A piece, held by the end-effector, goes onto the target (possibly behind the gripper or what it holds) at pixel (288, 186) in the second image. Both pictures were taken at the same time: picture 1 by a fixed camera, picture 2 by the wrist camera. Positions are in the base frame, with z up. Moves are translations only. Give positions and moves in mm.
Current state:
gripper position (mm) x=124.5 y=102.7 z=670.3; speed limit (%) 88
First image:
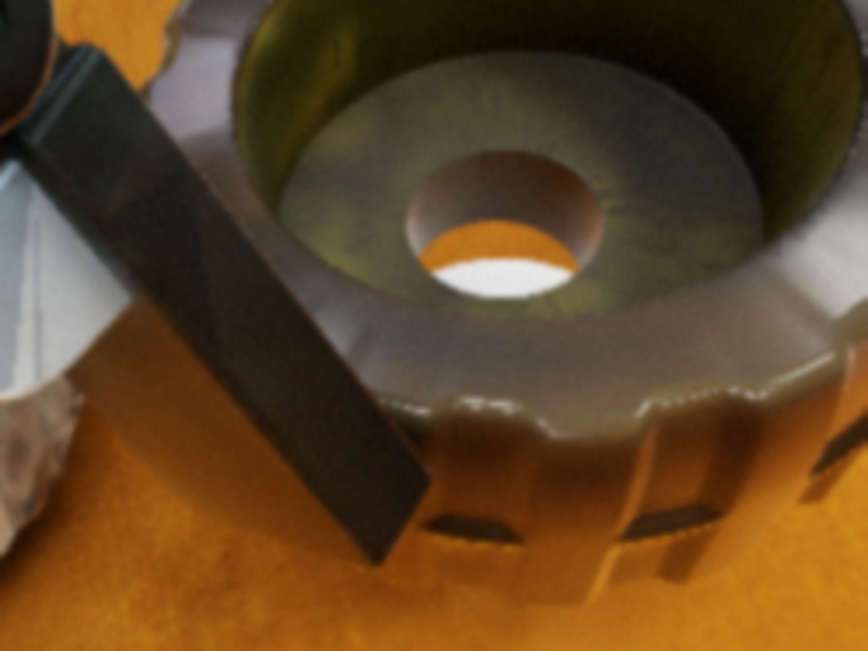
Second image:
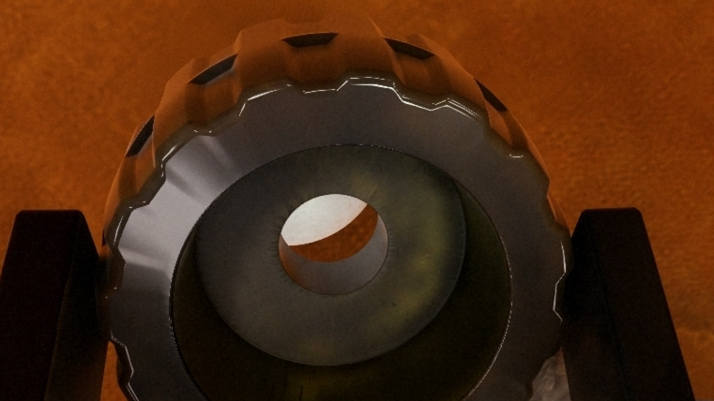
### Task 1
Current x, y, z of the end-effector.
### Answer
x=124.5 y=102.7 z=670.3
